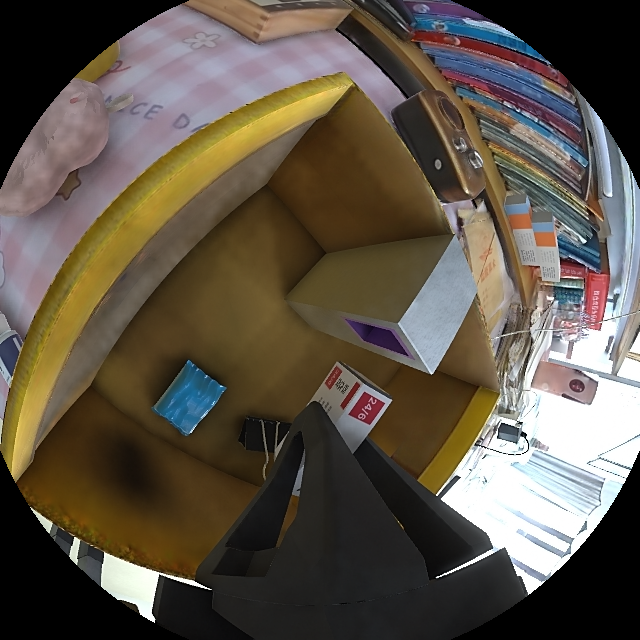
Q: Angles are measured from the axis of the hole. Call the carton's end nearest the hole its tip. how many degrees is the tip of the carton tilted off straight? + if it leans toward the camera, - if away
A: +10°
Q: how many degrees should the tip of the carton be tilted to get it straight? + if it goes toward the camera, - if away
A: -10°
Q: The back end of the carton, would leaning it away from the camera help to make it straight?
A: No
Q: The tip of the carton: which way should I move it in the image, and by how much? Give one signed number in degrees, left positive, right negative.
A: -4°
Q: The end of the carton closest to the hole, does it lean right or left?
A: It leans left.
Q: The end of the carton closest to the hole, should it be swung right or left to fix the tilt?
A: It should be swung right.
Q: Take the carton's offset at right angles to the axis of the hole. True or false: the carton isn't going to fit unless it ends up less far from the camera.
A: False
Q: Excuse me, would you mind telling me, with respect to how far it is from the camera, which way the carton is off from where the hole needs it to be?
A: Too near the camera
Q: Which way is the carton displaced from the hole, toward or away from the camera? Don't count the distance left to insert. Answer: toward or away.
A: toward
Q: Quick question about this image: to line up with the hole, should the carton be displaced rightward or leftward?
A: It should be displaced leftward.
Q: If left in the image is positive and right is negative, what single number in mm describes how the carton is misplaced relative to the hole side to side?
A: -6.4 mm
